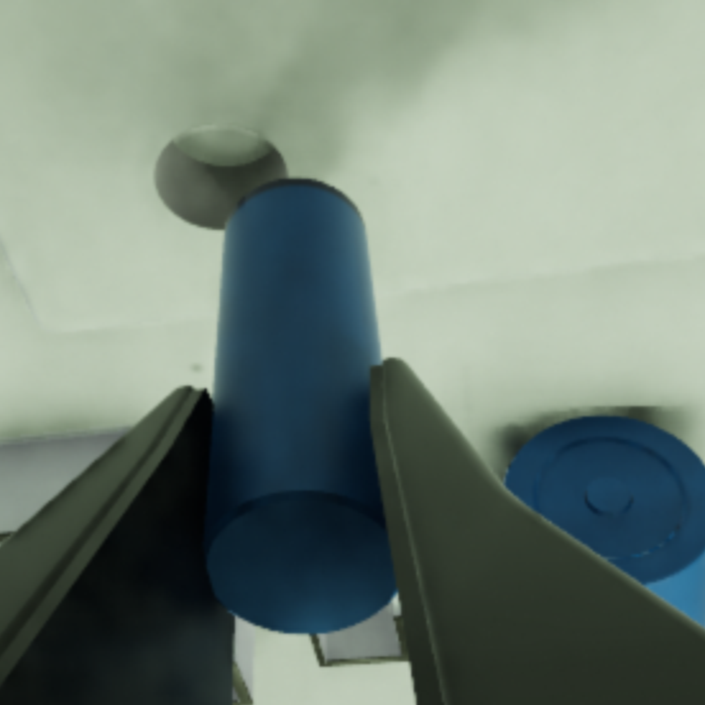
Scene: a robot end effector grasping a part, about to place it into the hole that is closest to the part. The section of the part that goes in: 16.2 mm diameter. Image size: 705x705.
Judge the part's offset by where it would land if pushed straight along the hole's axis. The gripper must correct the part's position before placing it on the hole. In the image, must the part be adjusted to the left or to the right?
To the left

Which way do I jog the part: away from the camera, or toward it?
away

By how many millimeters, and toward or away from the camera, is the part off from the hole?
4.8 mm toward the camera.

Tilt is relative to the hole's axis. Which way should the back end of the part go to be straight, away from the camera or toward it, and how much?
Away from the camera, 10 degrees.
